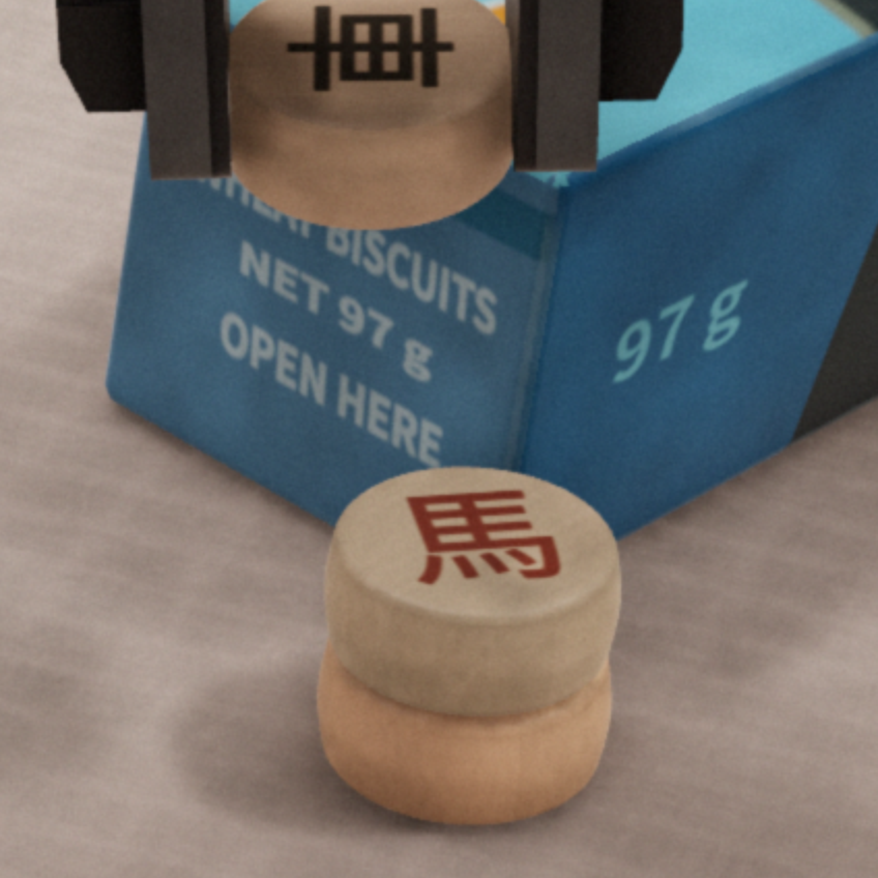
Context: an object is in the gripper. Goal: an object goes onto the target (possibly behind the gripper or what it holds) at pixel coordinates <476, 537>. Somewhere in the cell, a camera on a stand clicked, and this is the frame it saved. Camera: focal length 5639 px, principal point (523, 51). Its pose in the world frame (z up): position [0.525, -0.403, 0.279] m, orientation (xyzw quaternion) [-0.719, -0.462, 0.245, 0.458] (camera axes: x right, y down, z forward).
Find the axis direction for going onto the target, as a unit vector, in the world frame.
[0.00, 0.00, -1.00]
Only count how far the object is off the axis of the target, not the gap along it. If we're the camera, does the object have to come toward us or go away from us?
toward us
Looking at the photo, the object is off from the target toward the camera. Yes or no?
No
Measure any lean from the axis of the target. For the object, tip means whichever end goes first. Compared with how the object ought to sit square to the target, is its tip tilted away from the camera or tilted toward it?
Away from the camera
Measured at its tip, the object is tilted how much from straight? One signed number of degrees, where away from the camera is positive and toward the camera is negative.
+6.1°
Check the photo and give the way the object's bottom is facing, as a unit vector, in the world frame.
[-0.07, 0.10, -0.99]
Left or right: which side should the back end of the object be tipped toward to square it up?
Right
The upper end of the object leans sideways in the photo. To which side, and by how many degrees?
Left, 3.3°
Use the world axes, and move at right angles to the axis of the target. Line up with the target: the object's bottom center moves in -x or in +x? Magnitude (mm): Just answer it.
+x, 14 mm
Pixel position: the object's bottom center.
(370, 151)
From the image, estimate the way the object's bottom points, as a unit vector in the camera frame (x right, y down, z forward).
[-0.01, 0.83, 0.55]
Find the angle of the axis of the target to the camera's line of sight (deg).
57.7 degrees
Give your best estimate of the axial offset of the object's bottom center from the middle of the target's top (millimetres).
31 mm
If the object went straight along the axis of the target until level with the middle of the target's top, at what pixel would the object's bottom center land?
(349, 465)
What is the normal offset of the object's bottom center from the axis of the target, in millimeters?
15 mm
